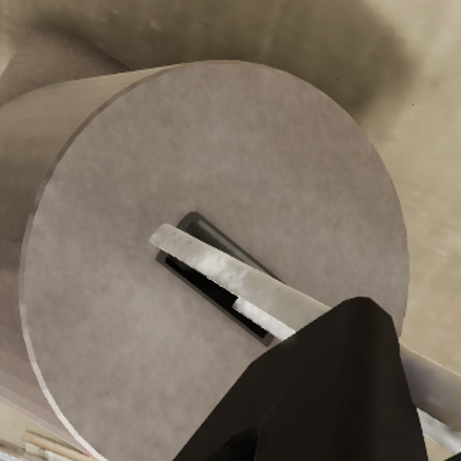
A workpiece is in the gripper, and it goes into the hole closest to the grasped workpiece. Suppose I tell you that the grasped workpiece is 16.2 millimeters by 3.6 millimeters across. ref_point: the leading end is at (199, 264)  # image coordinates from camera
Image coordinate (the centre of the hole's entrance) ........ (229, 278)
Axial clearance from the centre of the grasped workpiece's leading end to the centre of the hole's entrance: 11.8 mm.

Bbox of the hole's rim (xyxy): [163, 214, 292, 339]
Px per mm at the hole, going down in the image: 6.5
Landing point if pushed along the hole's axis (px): (165, 258)
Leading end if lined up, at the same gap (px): (266, 285)

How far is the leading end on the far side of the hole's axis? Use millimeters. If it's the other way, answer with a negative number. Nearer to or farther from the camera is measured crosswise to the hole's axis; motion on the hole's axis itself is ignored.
-11.2

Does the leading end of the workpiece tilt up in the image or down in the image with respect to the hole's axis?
Up

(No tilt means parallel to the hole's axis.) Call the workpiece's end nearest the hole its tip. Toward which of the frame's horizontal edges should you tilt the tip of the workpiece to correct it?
Toward the bottom edge

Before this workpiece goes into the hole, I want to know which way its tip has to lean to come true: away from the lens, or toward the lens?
Toward the lens

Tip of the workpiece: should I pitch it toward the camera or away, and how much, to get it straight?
Toward, 11°

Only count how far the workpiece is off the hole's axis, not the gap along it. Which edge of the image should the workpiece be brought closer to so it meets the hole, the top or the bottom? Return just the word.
bottom

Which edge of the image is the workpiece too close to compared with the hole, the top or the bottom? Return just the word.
top
